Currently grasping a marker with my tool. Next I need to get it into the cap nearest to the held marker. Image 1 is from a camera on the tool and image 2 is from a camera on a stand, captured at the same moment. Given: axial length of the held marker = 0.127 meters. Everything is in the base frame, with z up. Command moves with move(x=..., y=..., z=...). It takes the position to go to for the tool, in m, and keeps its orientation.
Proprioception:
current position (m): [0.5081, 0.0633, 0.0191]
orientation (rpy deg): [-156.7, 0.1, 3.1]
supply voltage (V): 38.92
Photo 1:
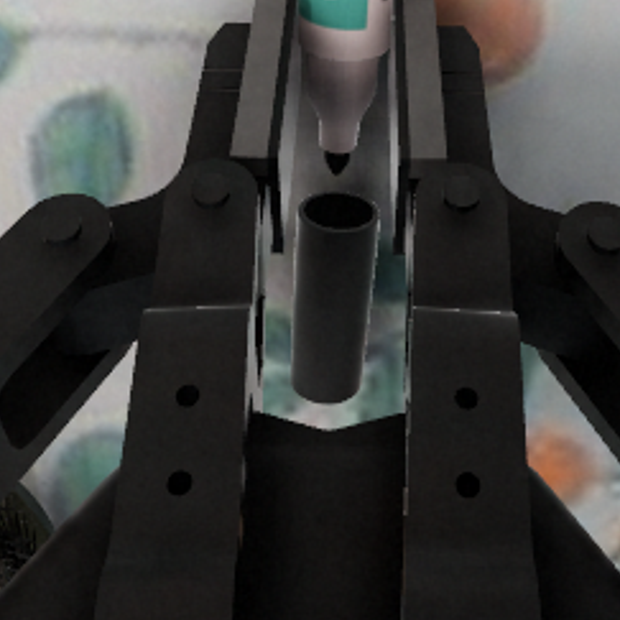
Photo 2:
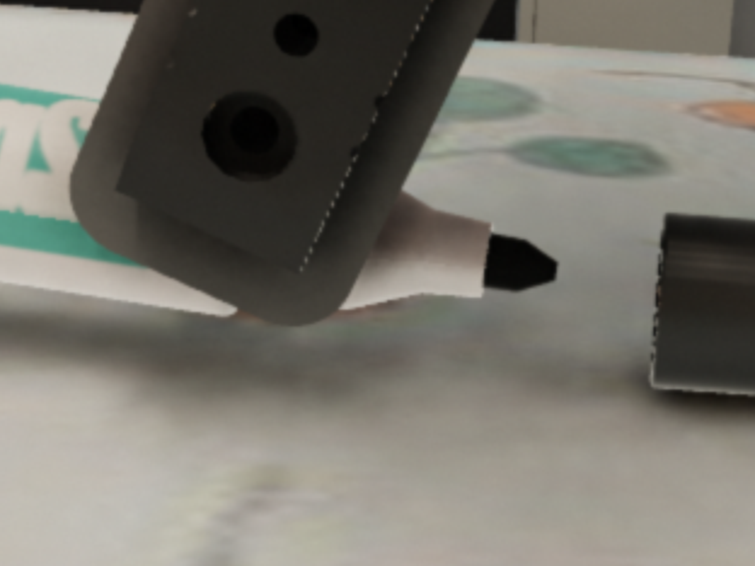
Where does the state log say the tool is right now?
[0.5081, 0.0633, 0.0191]
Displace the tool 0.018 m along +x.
move(x=0.5261, y=0.0633, z=0.0191)
